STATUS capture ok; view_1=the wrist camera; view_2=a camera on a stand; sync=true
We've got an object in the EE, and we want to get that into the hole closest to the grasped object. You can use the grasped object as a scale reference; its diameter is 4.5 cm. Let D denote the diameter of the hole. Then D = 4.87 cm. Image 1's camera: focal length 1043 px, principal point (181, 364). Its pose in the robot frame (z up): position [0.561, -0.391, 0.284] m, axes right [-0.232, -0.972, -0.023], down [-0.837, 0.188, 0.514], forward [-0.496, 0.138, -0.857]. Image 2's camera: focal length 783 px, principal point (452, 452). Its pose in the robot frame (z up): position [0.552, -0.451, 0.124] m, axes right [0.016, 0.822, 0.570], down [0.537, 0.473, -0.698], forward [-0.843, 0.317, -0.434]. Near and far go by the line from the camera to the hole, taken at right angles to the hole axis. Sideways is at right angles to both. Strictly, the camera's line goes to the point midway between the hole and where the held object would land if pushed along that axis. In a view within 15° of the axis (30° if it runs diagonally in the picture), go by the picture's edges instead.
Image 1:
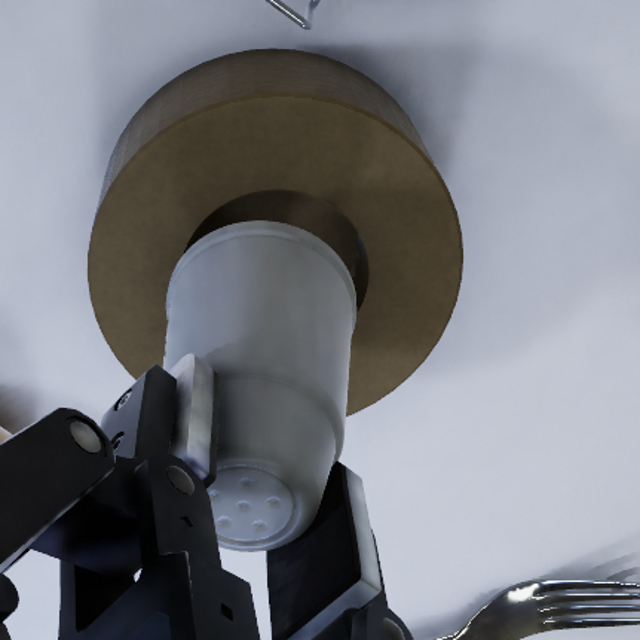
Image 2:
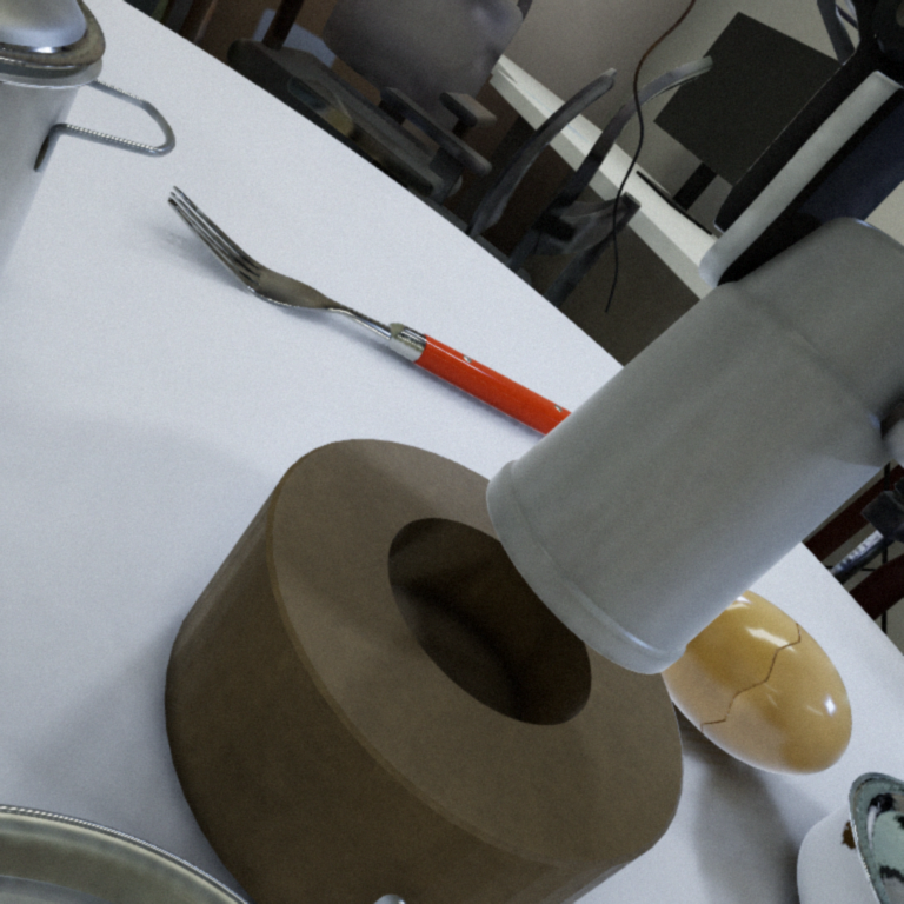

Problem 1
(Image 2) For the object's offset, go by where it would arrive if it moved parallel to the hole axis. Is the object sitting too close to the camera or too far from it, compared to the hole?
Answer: Too close
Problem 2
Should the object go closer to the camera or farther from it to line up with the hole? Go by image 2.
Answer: Farther
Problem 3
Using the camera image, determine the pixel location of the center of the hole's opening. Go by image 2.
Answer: (493, 612)
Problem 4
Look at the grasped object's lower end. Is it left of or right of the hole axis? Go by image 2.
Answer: Right
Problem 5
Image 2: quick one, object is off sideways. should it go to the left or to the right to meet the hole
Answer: to the left
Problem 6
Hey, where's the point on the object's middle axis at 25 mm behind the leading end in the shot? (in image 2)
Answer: (679, 478)
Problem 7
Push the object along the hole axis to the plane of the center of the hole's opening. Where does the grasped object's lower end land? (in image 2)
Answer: (509, 636)
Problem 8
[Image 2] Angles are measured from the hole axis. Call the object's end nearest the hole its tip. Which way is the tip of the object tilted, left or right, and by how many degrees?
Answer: Left, 3 degrees
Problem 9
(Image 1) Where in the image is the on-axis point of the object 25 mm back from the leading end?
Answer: (255, 362)
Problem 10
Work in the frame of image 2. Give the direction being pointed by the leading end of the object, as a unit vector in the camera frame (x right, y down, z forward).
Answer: [-0.65, 0.68, 0.34]
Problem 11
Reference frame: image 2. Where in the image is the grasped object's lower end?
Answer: (575, 570)
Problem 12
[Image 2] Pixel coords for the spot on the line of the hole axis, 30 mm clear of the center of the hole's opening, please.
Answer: (593, 509)
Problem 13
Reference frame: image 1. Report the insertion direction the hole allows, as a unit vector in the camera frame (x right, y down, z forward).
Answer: [0.02, -0.51, 0.86]
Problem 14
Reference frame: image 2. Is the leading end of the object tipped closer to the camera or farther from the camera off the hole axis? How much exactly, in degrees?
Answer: 7° closer
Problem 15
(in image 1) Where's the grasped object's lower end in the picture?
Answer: (261, 301)
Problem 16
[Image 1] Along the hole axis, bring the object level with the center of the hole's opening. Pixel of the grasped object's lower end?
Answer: (257, 265)
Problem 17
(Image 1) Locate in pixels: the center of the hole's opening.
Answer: (274, 278)
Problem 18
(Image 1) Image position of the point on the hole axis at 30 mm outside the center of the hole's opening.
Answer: (280, 336)
